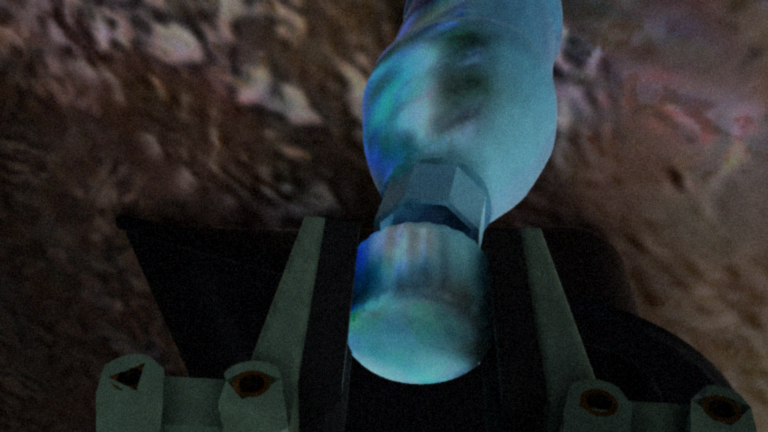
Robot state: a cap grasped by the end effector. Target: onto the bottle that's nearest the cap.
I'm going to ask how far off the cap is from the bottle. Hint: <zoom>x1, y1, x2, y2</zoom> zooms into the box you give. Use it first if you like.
<zoom>270, 142, 560, 432</zoom>
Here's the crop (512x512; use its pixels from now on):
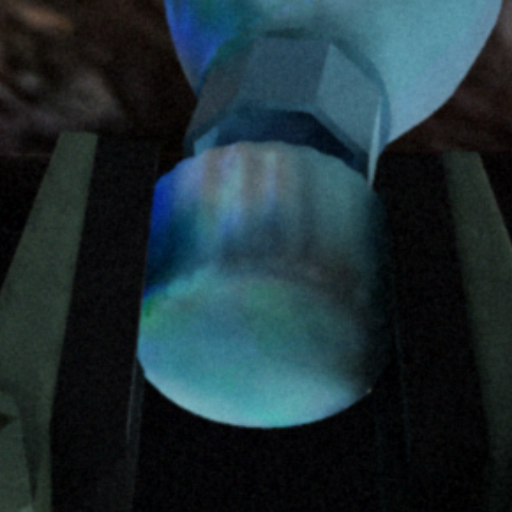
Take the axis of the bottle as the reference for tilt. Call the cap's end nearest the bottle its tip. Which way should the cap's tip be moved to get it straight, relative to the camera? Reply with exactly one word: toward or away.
away
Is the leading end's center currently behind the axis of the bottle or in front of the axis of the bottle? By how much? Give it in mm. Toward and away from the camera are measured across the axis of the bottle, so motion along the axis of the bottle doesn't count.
In front, 1.9 mm
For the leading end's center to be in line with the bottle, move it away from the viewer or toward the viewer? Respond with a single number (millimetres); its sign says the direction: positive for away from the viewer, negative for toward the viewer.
1.9
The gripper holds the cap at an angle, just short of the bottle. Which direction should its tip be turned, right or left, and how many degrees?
Right, 10 degrees
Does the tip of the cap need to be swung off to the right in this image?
Yes.
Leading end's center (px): [263, 230]
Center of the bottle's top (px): [275, 178]
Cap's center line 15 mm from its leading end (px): [261, 322]
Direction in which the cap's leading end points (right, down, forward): [0.04, -0.68, 0.73]
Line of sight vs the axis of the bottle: 36°
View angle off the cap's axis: 47°
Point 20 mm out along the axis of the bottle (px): [249, 270]
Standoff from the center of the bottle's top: 13.9 mm
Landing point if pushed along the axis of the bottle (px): [280, 167]
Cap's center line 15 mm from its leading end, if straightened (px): [242, 306]
